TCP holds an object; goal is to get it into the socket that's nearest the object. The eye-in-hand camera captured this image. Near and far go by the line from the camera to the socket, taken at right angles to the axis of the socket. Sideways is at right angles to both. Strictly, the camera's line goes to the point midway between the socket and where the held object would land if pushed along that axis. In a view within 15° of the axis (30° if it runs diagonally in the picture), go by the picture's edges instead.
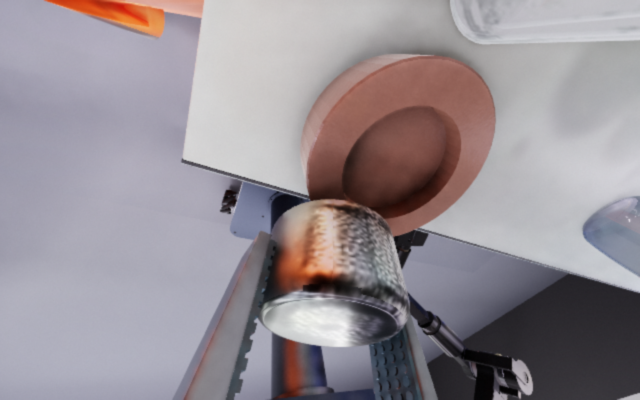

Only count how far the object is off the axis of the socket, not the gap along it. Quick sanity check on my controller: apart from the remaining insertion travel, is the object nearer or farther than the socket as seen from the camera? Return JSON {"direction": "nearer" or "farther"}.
{"direction": "farther"}
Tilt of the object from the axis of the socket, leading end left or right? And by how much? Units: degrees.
Right, 14.5°
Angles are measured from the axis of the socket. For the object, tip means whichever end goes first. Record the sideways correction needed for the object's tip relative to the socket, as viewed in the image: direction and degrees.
Left, 14.5°
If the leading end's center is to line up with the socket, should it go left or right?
Right
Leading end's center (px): (331, 242)
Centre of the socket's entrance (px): (401, 171)
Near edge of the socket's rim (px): (381, 117)
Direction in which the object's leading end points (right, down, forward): [0.06, -0.66, 0.75]
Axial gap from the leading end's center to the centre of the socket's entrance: 13.1 mm
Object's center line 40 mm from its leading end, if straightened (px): (353, 318)
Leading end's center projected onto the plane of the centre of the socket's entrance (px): (326, 226)
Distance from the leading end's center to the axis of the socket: 51.6 mm
